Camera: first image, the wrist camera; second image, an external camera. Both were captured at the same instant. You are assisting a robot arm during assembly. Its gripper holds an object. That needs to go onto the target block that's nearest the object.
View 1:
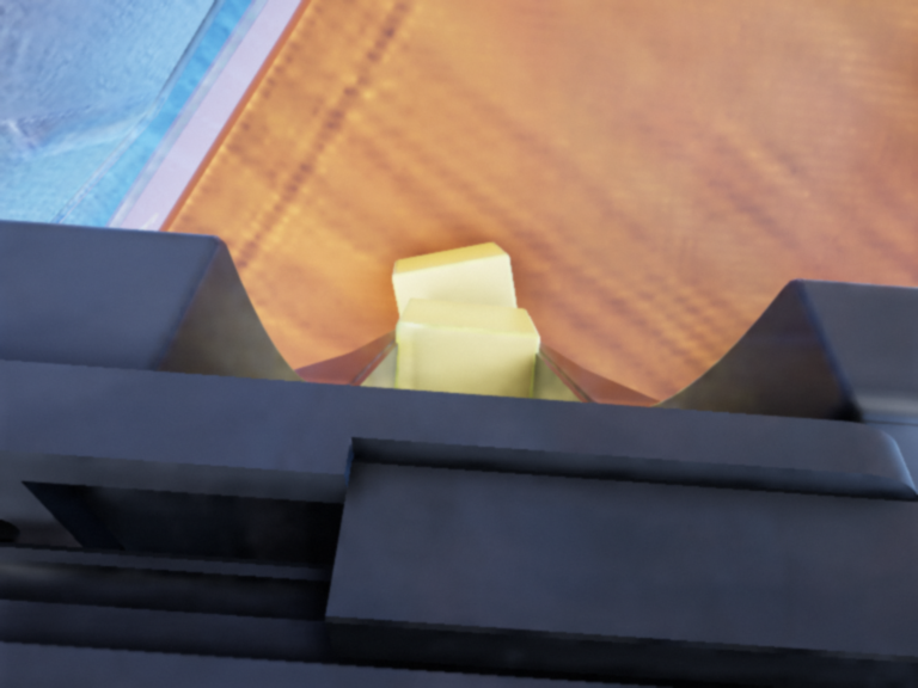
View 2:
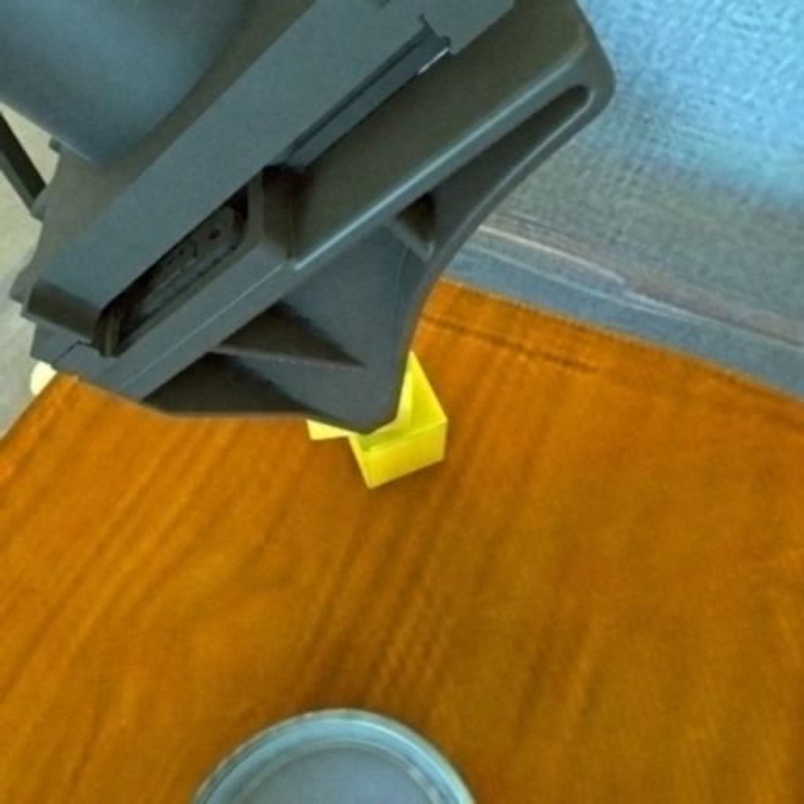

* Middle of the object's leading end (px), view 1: [462, 363]
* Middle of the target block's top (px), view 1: [460, 320]
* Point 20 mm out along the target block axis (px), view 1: [466, 339]
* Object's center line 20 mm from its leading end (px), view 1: [462, 387]
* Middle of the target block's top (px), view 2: [389, 399]
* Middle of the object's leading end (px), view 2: [358, 395]
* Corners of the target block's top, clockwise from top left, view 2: [330, 377], [412, 348], [449, 421], [363, 454]
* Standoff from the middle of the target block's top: 6.4 mm
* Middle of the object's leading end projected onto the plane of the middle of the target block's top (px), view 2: [360, 405]
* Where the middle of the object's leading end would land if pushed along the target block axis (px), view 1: [460, 356]
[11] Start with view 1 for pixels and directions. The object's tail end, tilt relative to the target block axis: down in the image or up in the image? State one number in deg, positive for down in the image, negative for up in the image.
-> -1
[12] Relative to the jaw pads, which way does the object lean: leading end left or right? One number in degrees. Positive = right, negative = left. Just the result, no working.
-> 0
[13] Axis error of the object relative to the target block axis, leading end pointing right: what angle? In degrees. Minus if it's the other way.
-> 4
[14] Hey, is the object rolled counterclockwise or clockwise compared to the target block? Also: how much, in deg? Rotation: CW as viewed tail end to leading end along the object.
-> Clockwise, 15°
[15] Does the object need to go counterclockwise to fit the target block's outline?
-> Yes
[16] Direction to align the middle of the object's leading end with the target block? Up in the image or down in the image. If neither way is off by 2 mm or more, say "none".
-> Up
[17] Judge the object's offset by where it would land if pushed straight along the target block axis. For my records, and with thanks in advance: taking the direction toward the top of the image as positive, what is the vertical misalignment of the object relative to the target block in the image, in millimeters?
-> -9.5 mm
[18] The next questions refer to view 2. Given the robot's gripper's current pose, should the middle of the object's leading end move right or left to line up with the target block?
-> Right
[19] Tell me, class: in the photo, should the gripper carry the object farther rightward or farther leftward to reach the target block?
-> It should carry it farther rightward.
